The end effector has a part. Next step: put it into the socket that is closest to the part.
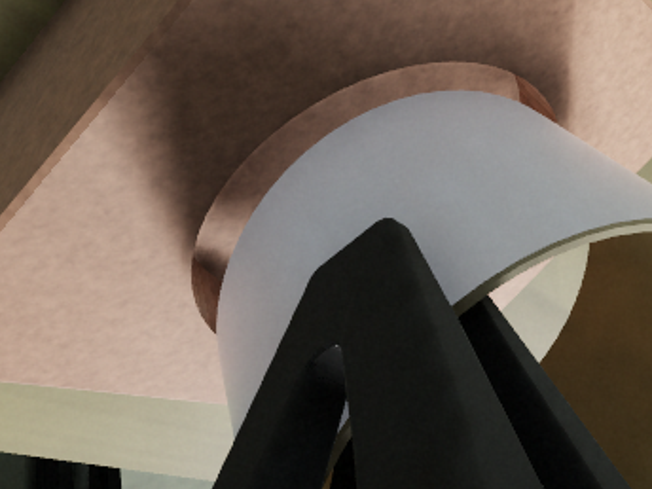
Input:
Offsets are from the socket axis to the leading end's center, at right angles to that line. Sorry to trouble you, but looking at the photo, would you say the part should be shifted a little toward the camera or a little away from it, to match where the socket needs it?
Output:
toward
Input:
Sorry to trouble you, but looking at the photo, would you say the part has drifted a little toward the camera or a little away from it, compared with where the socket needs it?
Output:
away
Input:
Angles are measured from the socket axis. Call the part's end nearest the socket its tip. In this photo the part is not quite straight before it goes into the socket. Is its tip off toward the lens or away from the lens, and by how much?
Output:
Away from the lens, 17°
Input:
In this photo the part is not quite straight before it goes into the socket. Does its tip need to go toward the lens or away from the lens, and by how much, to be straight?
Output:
Toward the lens, 17°
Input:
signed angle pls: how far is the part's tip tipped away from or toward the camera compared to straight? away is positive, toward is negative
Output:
+17°
